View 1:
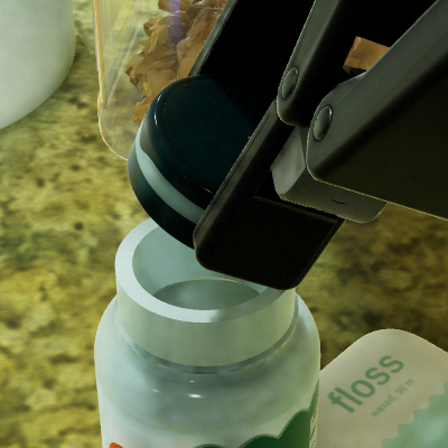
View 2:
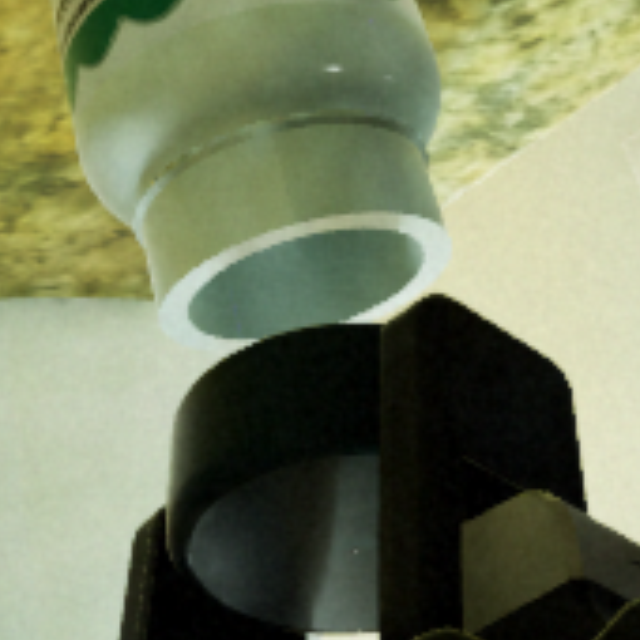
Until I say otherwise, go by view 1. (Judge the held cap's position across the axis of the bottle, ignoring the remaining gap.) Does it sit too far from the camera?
No.
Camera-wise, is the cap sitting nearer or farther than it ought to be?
nearer
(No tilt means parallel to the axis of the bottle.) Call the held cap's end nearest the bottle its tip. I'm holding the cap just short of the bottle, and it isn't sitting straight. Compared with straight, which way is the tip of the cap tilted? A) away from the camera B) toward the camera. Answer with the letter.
A
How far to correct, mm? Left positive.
4 mm
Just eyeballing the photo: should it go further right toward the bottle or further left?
It should go further left.
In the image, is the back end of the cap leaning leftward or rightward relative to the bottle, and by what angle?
Rightward, 21°
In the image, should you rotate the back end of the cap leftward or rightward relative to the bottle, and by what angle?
Leftward, 21°
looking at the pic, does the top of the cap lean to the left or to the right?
right
